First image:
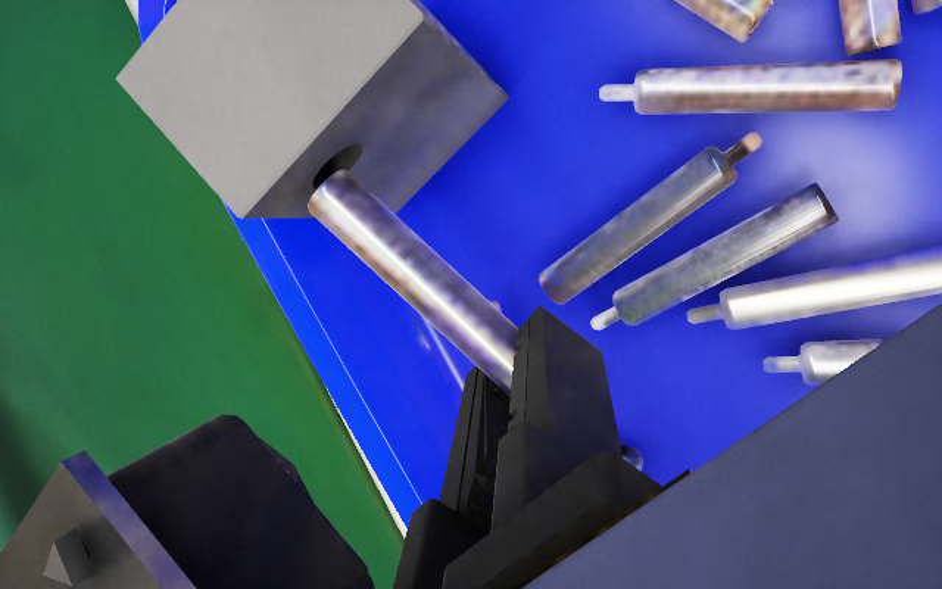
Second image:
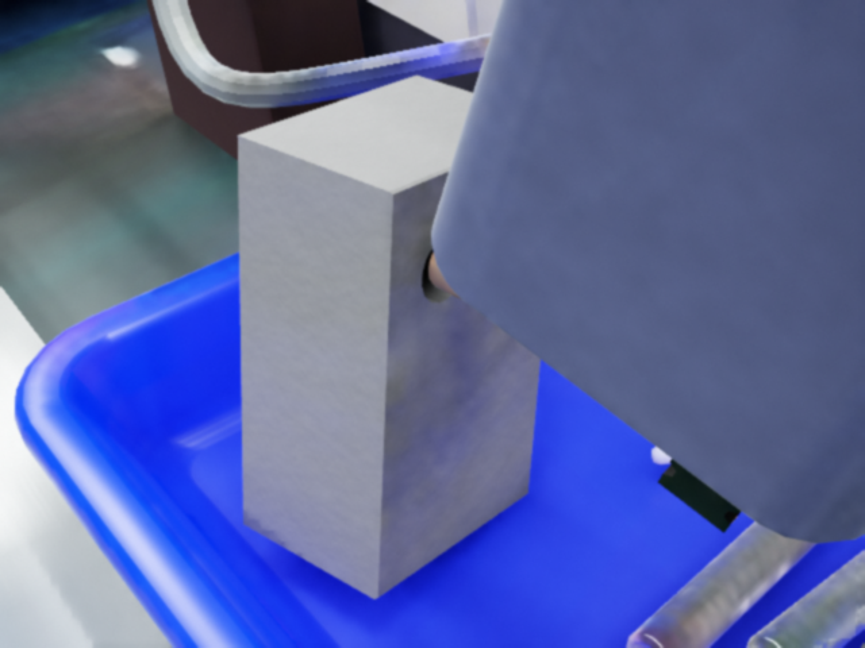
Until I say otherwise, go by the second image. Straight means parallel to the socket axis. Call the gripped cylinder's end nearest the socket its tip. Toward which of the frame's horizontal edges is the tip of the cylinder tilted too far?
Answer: Toward the top edge

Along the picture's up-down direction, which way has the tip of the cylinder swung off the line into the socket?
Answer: Upward

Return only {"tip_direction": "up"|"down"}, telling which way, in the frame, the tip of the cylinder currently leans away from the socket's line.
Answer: {"tip_direction": "up"}

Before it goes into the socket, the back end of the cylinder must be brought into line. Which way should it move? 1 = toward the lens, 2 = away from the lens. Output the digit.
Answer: 1

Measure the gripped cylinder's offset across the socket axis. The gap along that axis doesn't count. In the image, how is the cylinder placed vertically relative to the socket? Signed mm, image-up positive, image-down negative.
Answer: +2 mm

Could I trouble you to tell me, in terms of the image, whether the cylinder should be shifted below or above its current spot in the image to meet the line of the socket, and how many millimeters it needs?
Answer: Below, 2 mm

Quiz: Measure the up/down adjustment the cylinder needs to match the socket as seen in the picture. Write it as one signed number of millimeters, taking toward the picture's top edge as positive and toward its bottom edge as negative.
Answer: -2 mm

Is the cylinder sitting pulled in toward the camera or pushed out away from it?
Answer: Pulled in toward the camera, 5 mm.

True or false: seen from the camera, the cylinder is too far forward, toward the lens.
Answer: True
